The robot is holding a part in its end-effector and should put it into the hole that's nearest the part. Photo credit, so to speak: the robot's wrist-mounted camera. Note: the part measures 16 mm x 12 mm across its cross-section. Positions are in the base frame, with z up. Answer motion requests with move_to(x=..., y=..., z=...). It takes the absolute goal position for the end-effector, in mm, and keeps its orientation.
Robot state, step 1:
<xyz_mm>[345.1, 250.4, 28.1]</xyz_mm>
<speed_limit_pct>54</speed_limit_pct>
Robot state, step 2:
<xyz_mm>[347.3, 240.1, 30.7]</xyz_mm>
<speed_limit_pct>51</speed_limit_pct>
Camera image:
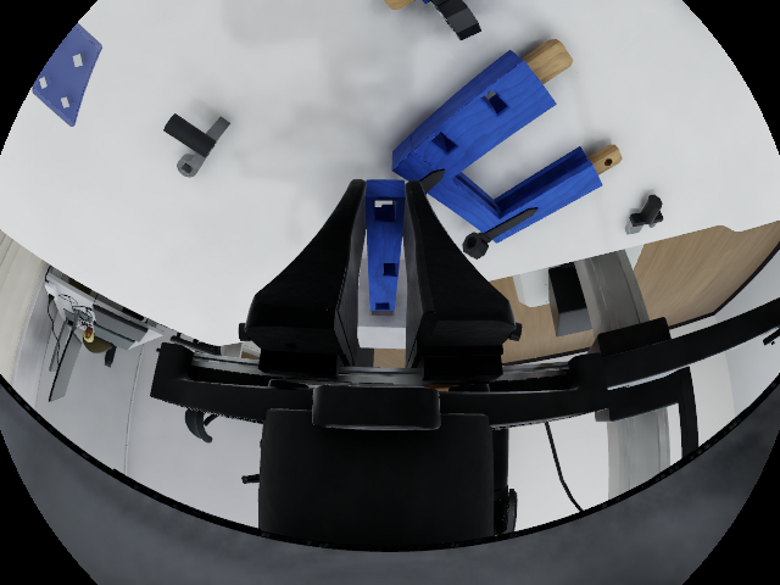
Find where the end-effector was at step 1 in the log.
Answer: [345.1, 250.4, 28.1]
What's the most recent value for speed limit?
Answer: 51%
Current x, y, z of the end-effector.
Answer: [347.3, 240.1, 30.7]
